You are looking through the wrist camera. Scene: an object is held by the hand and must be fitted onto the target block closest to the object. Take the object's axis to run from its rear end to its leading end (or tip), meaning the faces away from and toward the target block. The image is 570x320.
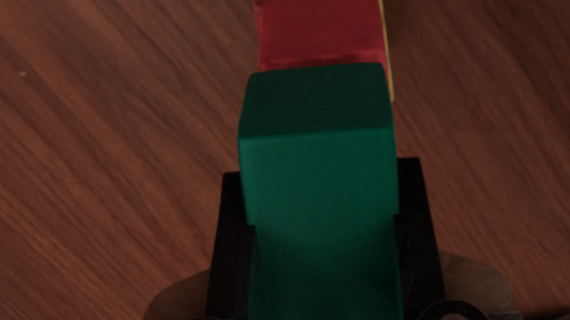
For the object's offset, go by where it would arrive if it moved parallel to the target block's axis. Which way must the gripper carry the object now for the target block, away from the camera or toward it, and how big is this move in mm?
Away from the camera, 2.0 mm.

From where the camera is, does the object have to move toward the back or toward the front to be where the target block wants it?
back

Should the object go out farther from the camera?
Yes

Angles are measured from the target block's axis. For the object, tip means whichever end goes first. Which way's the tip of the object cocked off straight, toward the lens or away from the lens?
Away

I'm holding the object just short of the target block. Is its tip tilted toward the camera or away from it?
Away from the camera.

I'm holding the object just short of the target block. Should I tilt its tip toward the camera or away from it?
Toward the camera.

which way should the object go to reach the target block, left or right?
right

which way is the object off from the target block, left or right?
left
